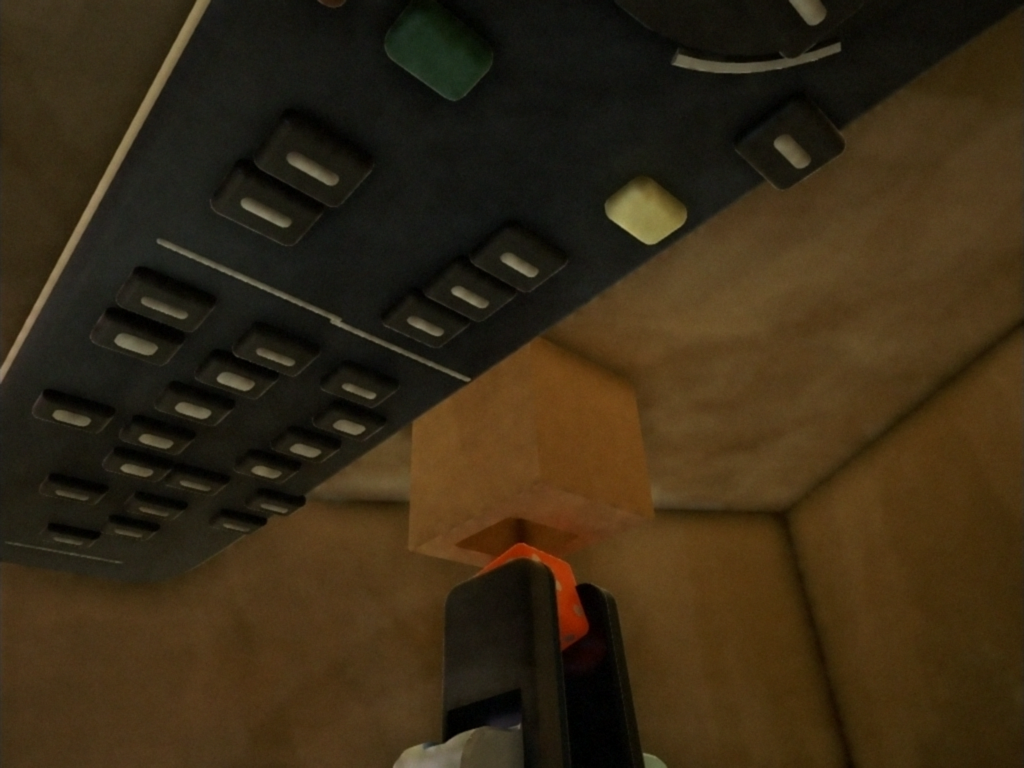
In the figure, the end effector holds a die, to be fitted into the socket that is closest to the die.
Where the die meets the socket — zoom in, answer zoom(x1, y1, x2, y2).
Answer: zoom(410, 440, 660, 690)
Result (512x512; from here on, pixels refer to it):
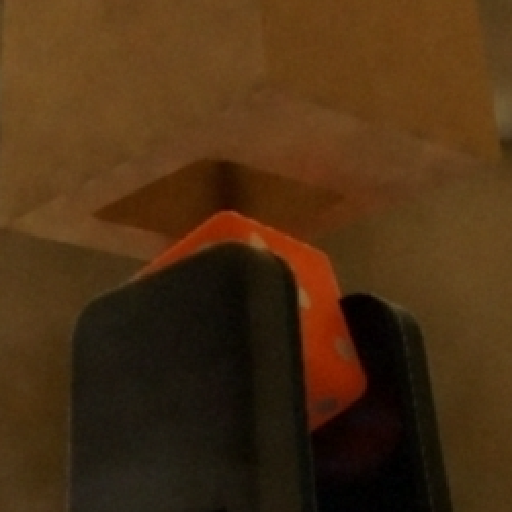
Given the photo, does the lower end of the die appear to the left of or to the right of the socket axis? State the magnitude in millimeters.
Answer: Left, 0.2 mm
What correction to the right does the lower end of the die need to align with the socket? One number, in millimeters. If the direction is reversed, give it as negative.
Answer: 0.2
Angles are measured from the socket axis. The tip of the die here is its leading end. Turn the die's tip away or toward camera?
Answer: toward
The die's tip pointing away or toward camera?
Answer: away
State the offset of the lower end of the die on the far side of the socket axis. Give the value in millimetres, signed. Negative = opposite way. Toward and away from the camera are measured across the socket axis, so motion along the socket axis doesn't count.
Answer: 5.2
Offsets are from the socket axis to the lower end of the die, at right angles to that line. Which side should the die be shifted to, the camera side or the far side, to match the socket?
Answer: The camera side, 5.2 mm.
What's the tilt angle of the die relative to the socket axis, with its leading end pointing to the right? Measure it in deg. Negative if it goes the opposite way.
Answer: -11
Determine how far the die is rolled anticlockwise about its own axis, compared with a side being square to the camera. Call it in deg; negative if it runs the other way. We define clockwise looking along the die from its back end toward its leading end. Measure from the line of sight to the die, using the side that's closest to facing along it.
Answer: 35
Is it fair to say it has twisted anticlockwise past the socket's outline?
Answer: No
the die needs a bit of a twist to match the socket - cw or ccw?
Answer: ccw
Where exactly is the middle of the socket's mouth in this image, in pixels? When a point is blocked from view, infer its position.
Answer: (219, 206)
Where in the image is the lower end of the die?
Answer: (219, 268)
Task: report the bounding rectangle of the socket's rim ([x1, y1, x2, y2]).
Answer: [84, 154, 354, 250]
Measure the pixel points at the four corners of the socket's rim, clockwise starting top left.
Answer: (84, 216), (207, 154), (354, 196), (229, 250)
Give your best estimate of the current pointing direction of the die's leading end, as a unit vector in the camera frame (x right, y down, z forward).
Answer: [-0.23, -0.66, 0.72]
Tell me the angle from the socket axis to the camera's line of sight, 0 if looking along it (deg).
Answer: 70°
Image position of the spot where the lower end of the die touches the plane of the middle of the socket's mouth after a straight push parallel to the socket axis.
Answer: (217, 226)
